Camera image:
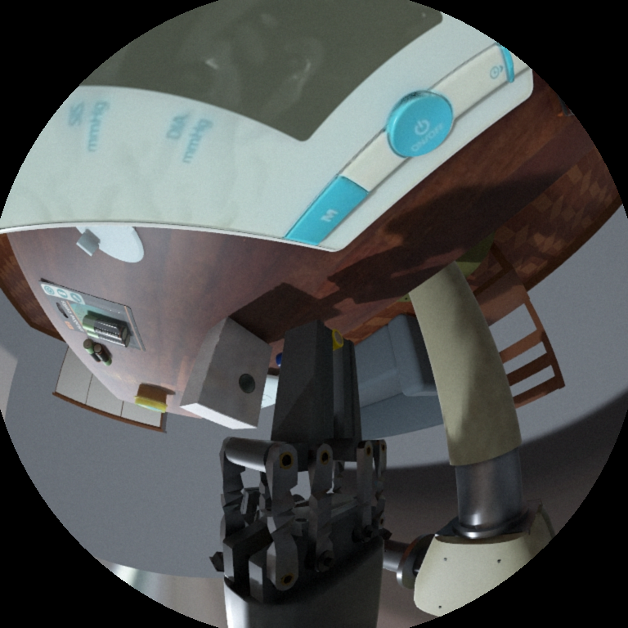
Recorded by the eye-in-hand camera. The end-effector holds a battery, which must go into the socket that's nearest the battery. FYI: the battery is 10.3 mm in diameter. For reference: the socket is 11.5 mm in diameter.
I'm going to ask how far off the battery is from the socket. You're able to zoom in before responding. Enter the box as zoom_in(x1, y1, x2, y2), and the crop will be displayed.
zoom_in(200, 340, 300, 440)
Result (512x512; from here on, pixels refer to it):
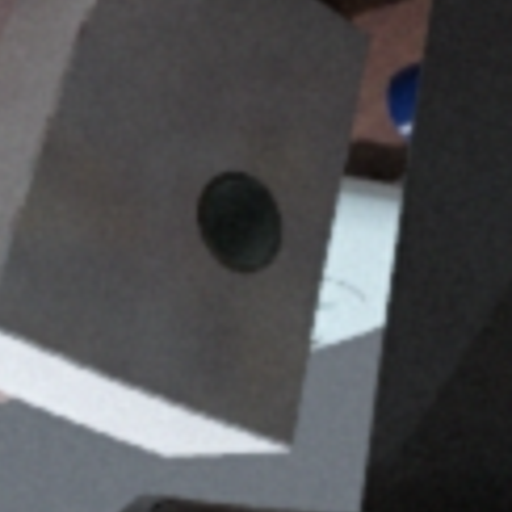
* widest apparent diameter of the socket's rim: 86 px
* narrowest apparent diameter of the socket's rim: 67 px
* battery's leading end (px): (407, 111)
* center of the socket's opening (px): (240, 221)
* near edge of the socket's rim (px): (208, 233)
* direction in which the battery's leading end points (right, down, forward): [-0.78, 0.40, 0.49]
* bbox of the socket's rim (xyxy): [205, 180, 274, 263]
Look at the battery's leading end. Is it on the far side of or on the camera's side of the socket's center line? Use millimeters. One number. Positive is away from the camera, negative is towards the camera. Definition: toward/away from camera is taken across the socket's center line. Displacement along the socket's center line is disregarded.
+8
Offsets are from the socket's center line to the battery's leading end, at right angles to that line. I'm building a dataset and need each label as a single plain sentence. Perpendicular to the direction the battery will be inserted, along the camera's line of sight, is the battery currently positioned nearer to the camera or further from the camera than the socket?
It is positioned further from the camera.
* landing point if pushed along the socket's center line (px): (269, 162)
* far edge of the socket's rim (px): (271, 211)
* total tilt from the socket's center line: 1 degree
